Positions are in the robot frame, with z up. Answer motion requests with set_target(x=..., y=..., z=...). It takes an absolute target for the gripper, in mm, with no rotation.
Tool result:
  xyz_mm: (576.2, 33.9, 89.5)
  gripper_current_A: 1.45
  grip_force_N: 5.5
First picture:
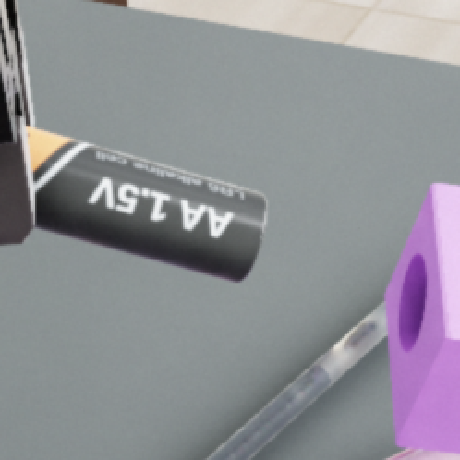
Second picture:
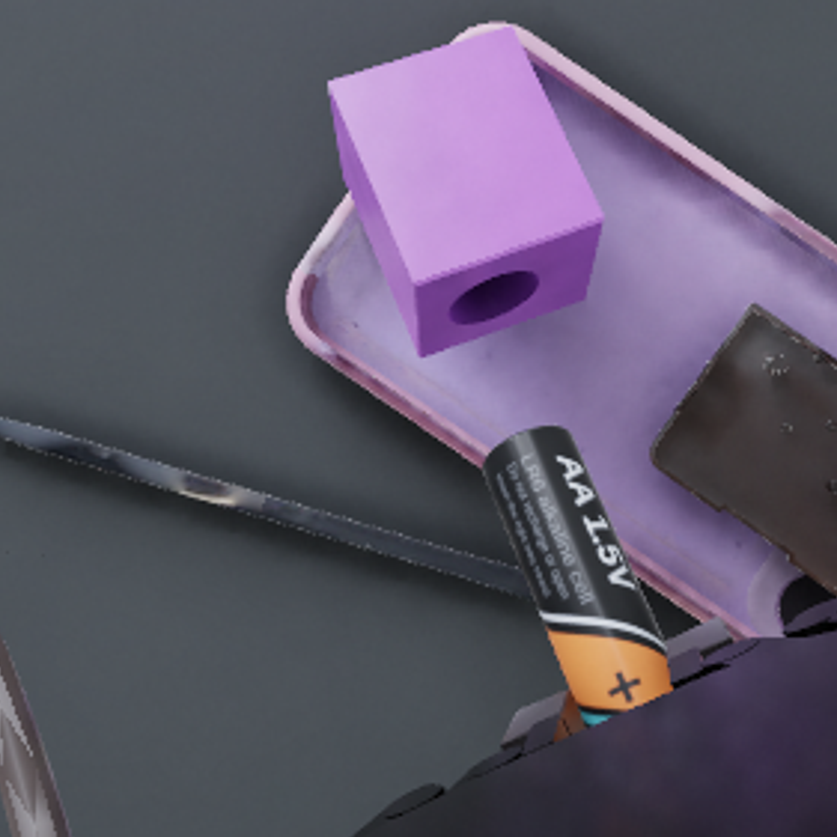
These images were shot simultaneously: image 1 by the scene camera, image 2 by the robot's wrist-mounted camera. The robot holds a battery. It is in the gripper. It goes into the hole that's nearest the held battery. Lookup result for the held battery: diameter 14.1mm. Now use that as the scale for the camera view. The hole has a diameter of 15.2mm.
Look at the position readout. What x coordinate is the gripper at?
576.2 mm
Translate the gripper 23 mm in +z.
set_target(x=576.2, y=33.9, z=112.5)
